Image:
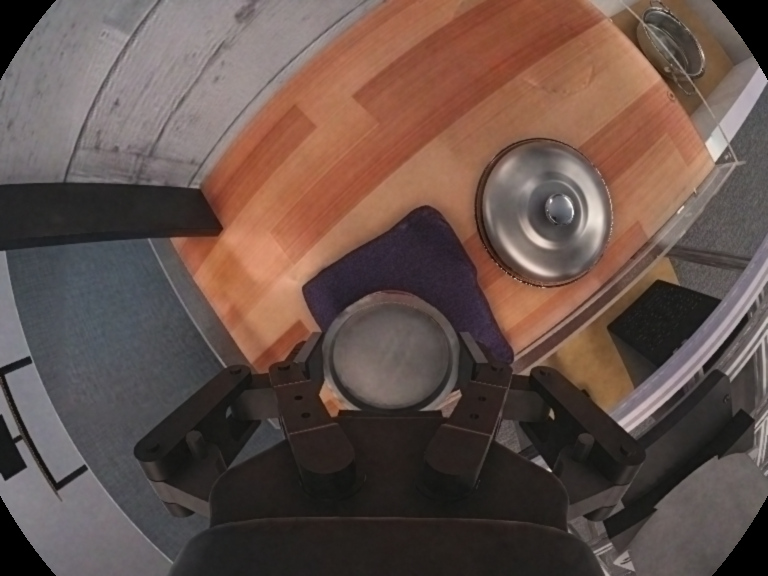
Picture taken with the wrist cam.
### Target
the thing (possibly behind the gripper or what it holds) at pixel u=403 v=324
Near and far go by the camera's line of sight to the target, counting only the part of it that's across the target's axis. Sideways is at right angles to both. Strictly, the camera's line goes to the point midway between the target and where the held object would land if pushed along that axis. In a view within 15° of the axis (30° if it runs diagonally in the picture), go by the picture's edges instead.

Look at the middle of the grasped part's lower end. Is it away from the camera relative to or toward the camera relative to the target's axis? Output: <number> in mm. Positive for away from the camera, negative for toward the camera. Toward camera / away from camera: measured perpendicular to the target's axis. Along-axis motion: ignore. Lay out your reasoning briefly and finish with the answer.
Leading end at x=391, y=343, target at x=403, y=324
Gap along the axis ≈ 9.9 mm
Pushed straight on, it lands at x=394, y=337
Its miss has a component of 15.1 px away from the camera
Scale that way ≈ 1.57 px/mm
Offset = 15.1 / 1.57 = 9.6 mm
=> +9.6
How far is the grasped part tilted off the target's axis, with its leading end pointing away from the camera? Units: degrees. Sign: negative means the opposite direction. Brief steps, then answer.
Leading end at x=391, y=343
30 mm back along its center line: x=390, y=363
If it were straight, that would be at x=378, y=365
The difference has a component of 6.9 px toward the camera
At about 1.84 px/mm, that's 6.9 / 1.84 = 3.8 mm
Its tail end leans asin(3.8 / 30) = 7° that way, so its leading end points away from the camera
=> +7
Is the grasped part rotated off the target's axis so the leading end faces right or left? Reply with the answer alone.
left
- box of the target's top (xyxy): [293, 198, 517, 421]
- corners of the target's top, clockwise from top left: x=293, y=280, x=437, y=198, x=517, y=367, x=374, y=421
